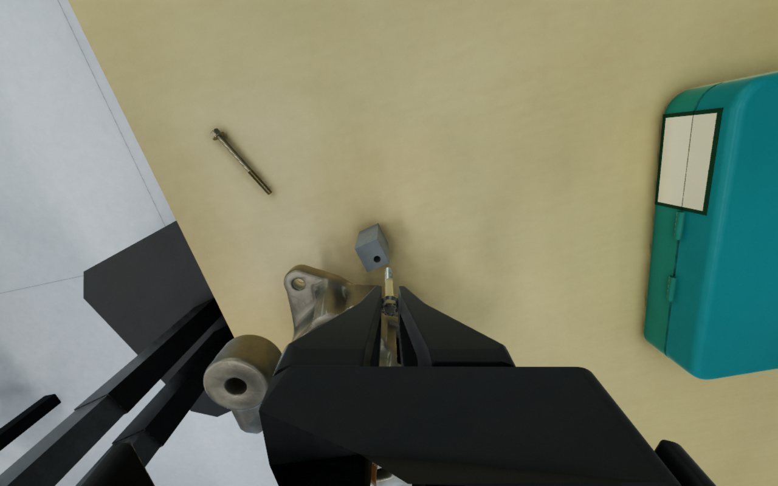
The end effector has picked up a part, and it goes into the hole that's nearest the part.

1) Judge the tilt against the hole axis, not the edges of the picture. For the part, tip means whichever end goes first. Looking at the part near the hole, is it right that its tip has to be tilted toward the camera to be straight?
Yes

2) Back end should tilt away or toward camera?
away

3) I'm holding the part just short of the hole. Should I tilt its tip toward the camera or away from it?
Toward the camera.

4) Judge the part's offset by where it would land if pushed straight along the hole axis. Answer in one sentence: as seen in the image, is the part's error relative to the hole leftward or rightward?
Its error is rightward.

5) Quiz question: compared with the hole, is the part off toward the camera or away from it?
Toward it

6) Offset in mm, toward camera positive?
3 mm
